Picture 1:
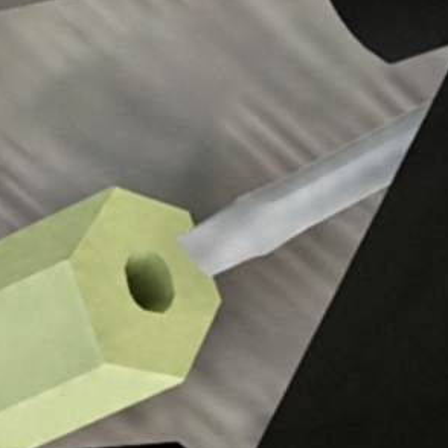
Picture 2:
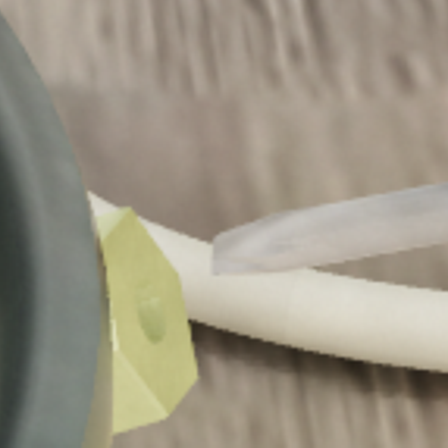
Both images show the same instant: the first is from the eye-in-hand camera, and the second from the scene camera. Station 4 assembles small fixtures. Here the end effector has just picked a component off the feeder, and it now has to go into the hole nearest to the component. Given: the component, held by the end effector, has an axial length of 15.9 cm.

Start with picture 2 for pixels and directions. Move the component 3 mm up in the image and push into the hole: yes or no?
No. That move goes the wrong way. Tilt the component's rear end 6.0° up in the image and 4.8° closer to the camera, pivoting on its leading end. Shift the component 3 mm down in the image. Then slide it straight in.
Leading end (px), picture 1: (192, 257)
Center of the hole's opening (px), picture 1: (150, 281)
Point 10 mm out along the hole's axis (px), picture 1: (228, 245)
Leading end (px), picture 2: (213, 255)
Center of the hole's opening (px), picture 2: (149, 311)
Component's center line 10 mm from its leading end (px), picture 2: (309, 237)
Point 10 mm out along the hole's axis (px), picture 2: (239, 284)
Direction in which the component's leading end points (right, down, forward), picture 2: [-0.95, 0.20, 0.25]
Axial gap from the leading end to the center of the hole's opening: 8 mm
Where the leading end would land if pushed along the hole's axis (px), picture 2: (138, 277)
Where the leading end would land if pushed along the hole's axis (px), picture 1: (126, 288)
